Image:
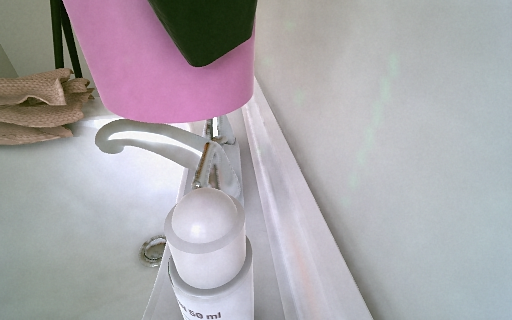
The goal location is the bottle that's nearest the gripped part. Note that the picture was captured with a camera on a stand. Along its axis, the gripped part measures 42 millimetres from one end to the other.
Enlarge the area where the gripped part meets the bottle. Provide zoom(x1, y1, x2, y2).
zoom(40, 30, 300, 290)
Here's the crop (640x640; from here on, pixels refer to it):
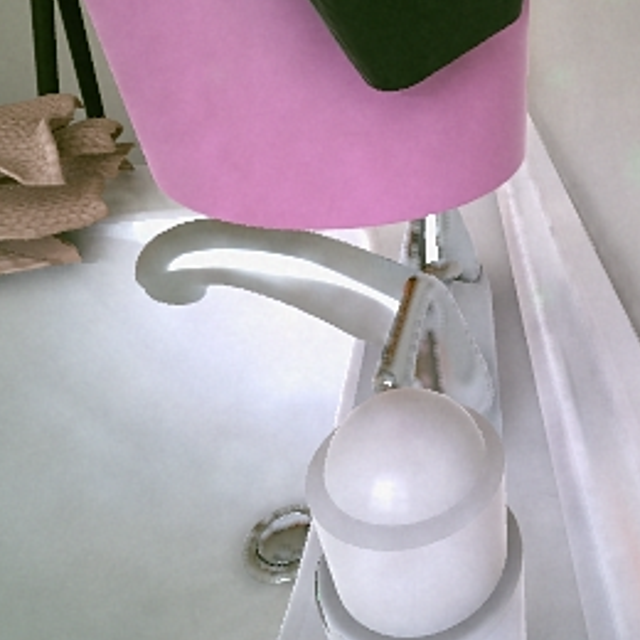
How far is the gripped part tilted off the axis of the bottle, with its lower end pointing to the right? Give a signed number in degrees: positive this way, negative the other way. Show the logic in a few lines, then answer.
Lower end at (352, 146)
10 mm back along its center line: (336, 43)
If it were straight, that would be at (335, 42)
The difference has a component of 0.8 px to the right
At about 10.95 px/mm, that's 0.8 / 10.95 = 0.1 mm
Its top leans asin(0.1 / 10) = 1° that way, so its lower end points to the left
=> -1
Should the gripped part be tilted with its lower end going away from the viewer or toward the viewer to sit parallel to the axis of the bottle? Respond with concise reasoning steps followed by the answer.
If it were straight, the gripped part would be seen about 73° from end-on
It's seen about 69° from end-on
Its top leans 73 - 69 = 4° toward the viewer, so its lower end points away from the viewer
=> Toward
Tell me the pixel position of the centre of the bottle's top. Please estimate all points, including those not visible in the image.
(399, 409)
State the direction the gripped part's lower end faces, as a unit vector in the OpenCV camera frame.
[-0.04, 0.78, 0.62]
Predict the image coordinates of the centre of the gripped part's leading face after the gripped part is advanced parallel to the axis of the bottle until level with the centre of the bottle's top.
(397, 409)
